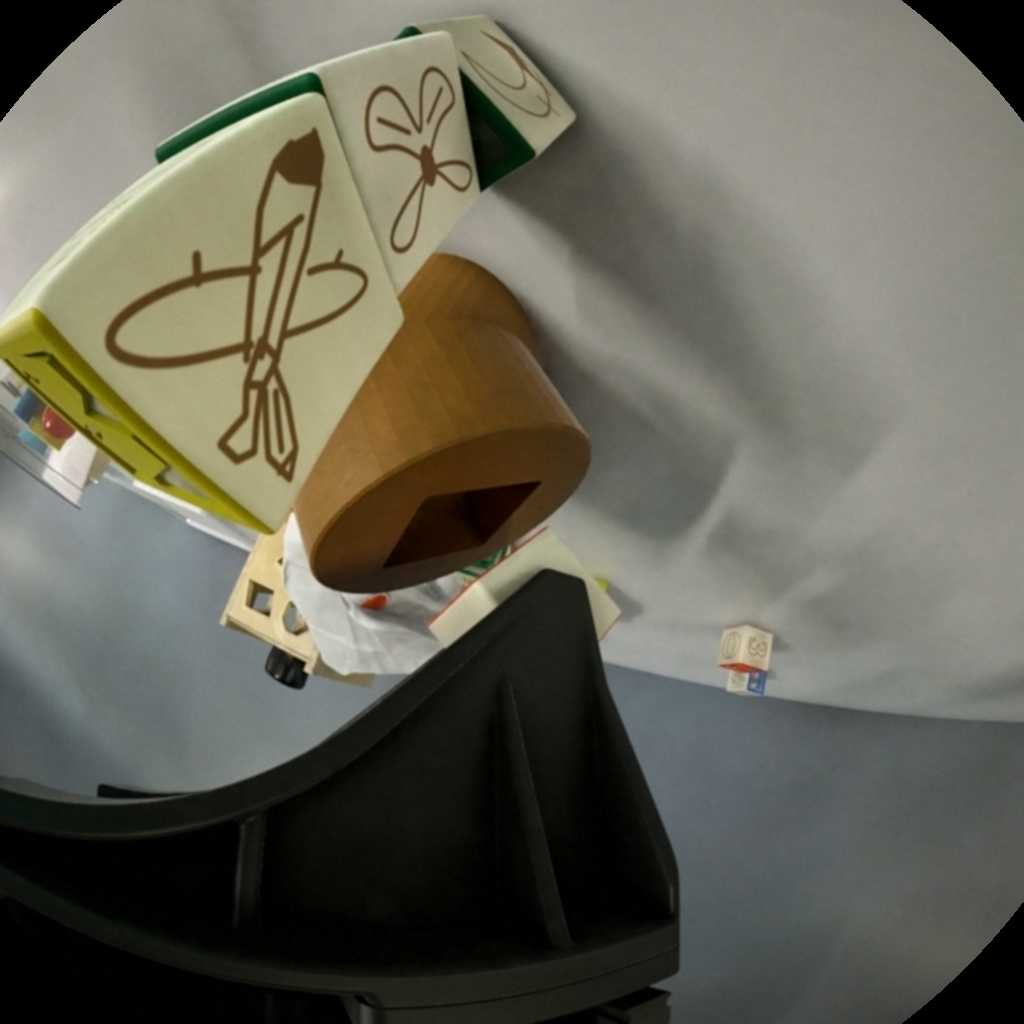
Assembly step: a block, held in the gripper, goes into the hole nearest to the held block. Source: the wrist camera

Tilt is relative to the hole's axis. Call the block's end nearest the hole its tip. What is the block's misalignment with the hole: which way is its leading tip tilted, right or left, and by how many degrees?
Left, 13 degrees
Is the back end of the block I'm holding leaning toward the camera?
No.
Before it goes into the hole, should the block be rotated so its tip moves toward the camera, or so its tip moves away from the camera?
It should be rotated so its tip moves away from the camera.
